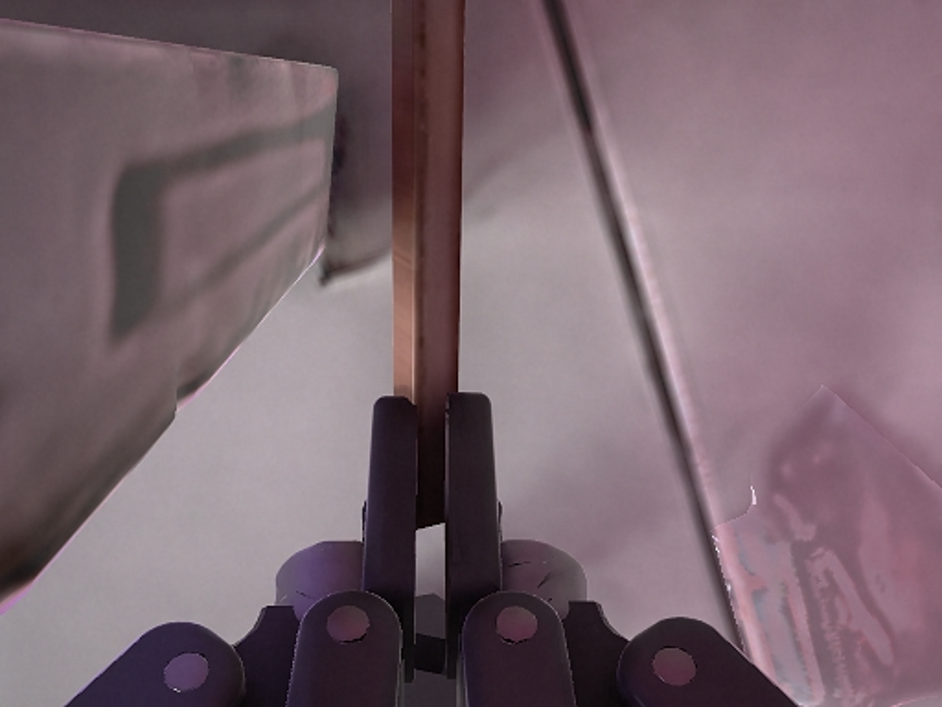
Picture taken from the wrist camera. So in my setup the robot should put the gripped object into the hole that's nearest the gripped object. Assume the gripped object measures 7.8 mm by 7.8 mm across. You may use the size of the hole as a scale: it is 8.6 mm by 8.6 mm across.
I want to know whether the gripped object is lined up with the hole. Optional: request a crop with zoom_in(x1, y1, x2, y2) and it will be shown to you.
zoom_in(180, 187, 700, 707)
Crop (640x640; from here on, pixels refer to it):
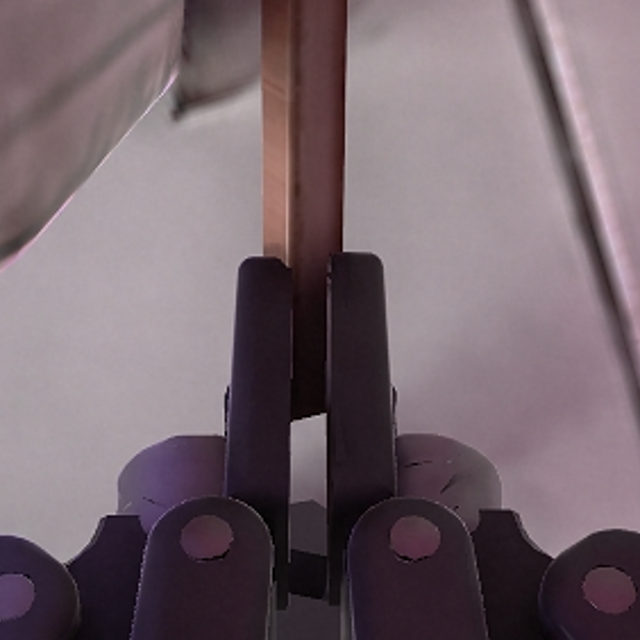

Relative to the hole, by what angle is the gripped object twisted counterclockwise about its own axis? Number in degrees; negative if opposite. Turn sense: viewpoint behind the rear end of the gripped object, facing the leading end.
+31

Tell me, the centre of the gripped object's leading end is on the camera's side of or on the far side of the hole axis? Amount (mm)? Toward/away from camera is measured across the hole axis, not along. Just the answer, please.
Camera's side, 3.6 mm

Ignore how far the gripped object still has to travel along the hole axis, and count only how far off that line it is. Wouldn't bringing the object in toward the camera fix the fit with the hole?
No

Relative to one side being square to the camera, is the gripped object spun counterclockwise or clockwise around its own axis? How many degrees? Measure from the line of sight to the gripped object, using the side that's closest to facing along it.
Counterclockwise, 27°

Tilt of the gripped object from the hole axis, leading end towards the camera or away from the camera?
Towards

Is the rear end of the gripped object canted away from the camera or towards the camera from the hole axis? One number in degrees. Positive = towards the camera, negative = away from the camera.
-8

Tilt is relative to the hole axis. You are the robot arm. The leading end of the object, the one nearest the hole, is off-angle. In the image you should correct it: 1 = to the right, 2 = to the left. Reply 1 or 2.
2

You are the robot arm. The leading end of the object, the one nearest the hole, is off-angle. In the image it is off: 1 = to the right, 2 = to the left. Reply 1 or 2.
1

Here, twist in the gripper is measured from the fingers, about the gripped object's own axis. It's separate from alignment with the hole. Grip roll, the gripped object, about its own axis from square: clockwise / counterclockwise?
Counterclockwise

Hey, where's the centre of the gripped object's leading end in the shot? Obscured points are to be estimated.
[301, 404]

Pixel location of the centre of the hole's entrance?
[302, 573]

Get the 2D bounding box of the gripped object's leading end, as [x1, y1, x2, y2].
[261, 384, 342, 425]

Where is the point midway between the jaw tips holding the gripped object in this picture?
[309, 310]

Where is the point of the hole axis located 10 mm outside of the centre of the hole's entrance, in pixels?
[316, 523]

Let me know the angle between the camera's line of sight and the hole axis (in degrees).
45°

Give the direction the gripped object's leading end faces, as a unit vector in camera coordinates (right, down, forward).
[-0.02, 0.93, 0.36]

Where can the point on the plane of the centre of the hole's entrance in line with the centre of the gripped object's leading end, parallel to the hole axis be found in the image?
[256, 580]
